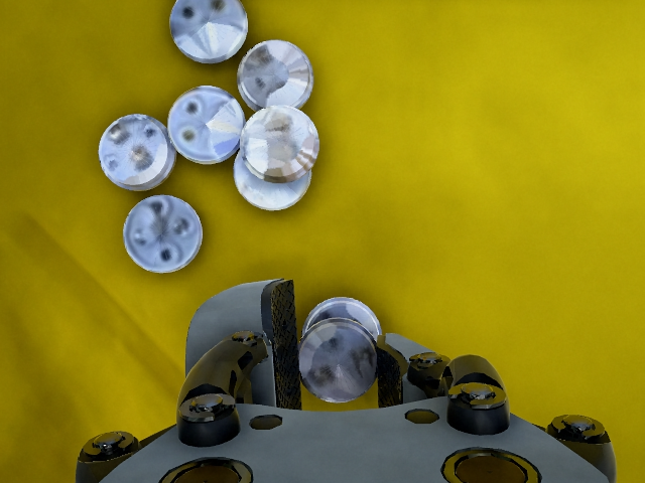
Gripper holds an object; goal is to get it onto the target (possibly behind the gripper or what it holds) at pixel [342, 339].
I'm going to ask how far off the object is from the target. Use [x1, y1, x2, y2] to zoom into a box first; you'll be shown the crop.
[260, 250, 470, 460]
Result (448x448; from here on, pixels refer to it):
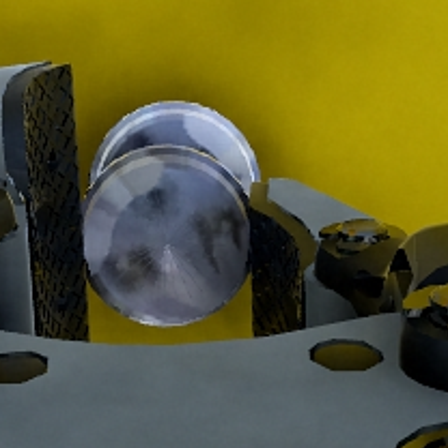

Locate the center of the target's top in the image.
(175, 191)

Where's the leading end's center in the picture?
(165, 232)

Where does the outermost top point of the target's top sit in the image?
(175, 112)

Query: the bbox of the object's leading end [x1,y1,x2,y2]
[77, 144, 254, 319]

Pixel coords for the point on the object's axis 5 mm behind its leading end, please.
(166, 240)

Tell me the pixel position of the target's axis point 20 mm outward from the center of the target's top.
(178, 213)

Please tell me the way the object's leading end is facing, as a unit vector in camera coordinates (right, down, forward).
[0.01, -0.04, 1.00]

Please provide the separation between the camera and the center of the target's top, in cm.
18.8 cm

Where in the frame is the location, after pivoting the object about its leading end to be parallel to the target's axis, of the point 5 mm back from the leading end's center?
(166, 238)

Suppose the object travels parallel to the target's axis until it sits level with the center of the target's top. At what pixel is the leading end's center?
(165, 227)

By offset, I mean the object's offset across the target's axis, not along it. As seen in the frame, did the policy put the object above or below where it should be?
Below

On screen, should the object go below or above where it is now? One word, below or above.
above

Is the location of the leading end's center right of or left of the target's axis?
Left

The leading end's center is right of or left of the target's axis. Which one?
Left
